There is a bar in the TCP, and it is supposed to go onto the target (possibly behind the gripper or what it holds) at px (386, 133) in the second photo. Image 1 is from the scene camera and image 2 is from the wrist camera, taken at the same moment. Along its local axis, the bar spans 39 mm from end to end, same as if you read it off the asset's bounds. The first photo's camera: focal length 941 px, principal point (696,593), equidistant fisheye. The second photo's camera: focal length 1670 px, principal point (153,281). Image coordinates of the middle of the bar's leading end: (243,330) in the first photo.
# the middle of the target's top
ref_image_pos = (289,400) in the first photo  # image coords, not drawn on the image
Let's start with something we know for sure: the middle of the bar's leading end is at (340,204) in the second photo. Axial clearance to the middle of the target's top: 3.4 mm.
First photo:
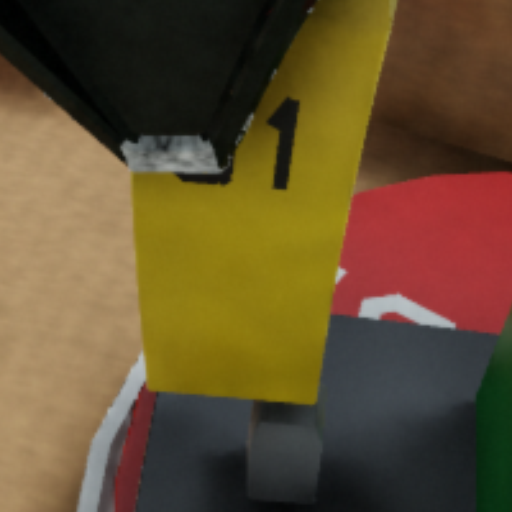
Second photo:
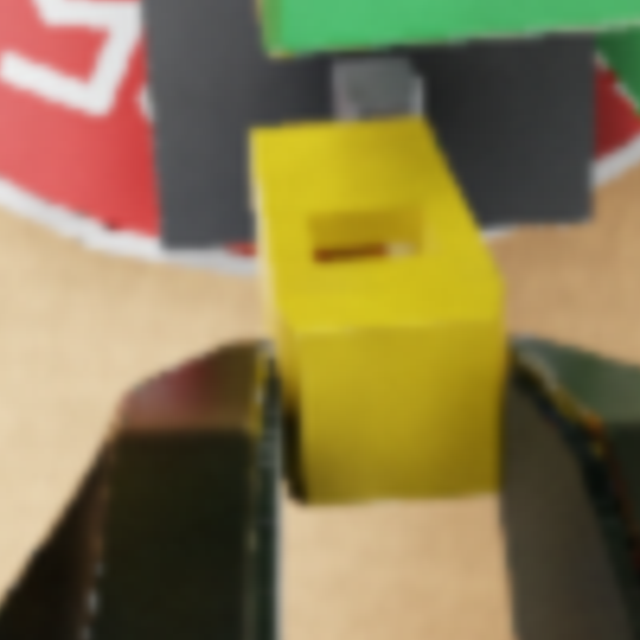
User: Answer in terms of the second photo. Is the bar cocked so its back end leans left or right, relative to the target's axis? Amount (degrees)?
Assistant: Right, 1°

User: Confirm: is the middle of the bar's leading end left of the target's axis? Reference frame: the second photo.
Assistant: Yes

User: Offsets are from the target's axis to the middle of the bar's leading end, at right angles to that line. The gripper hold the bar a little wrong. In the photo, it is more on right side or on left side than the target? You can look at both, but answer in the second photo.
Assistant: Left side

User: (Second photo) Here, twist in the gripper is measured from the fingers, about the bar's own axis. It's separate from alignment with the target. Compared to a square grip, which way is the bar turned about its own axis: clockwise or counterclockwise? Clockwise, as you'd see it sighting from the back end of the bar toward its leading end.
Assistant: Counterclockwise

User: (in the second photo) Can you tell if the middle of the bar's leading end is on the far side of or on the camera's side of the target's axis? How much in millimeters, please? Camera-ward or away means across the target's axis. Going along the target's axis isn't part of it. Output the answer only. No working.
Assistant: Far side, 3.5 mm

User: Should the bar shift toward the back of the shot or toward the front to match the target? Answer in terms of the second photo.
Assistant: Toward the front

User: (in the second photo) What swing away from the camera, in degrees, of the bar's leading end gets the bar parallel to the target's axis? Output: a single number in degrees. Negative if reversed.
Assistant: 0

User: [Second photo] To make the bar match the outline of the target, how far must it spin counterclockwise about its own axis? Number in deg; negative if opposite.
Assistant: 0
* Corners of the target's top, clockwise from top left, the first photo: (260,369), (325,375), (319,431), (251,426)
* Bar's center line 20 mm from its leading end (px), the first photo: (256,150)
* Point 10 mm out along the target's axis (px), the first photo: (296,325)
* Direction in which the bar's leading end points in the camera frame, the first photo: [-0.41, 0.38, 0.83]
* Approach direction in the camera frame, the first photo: [-0.40, 0.39, 0.83]
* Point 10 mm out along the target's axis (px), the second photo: (400,172)
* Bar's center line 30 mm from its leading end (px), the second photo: (382,355)
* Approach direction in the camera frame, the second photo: [0.02, -0.38, 0.92]
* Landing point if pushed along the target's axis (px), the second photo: (336,190)
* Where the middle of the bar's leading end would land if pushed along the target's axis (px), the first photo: (242,354)
